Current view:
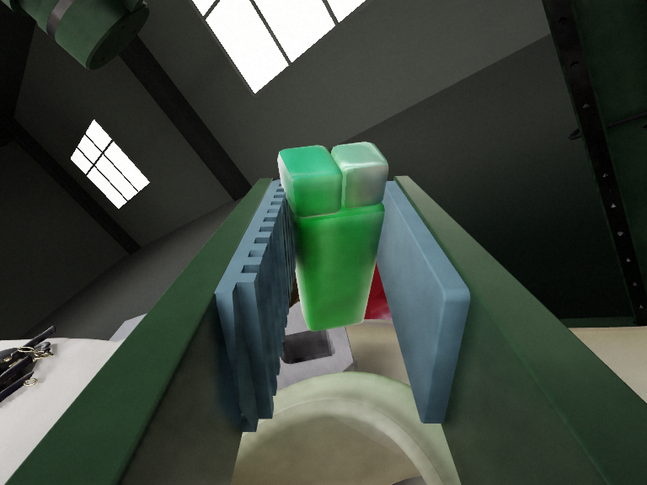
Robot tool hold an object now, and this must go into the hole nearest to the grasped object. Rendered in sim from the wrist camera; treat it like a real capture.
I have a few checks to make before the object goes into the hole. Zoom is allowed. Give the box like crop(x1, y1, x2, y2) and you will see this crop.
crop(170, 130, 430, 390)
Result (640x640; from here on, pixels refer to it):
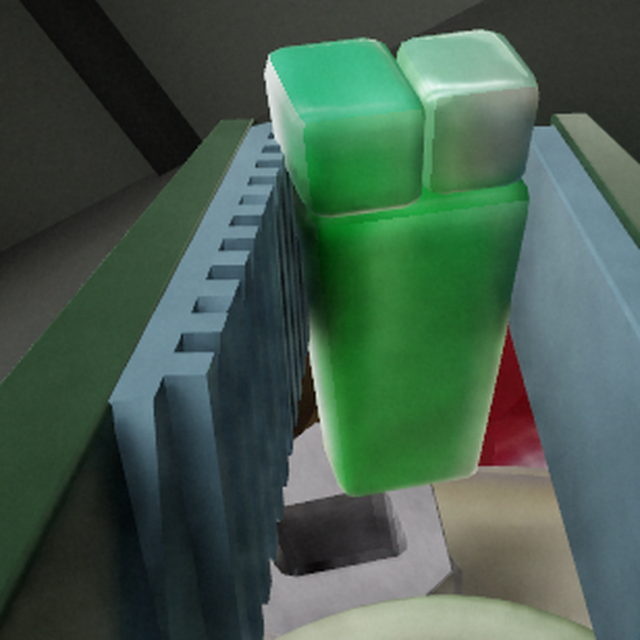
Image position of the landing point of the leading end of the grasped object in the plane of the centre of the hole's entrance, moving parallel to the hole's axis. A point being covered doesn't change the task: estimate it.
x=407, y=523
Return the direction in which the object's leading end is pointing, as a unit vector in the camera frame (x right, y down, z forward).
[0.00, 0.58, 0.81]
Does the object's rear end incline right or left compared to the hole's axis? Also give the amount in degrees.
Right, 4 degrees
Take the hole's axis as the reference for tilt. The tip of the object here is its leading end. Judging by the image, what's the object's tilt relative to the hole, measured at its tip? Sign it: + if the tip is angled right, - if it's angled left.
-4°
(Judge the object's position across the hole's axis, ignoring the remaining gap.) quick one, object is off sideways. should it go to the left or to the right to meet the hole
to the left
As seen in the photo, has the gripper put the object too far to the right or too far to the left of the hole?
It has put it too far to the right.
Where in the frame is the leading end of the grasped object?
x=399, y=462
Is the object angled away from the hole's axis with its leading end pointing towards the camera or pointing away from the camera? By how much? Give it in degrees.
Away, 1 degree
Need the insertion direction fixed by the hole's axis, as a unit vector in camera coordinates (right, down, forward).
[0.07, 0.59, 0.81]
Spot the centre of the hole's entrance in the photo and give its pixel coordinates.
x=333, y=532
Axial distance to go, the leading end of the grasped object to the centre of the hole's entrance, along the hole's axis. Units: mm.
28 mm
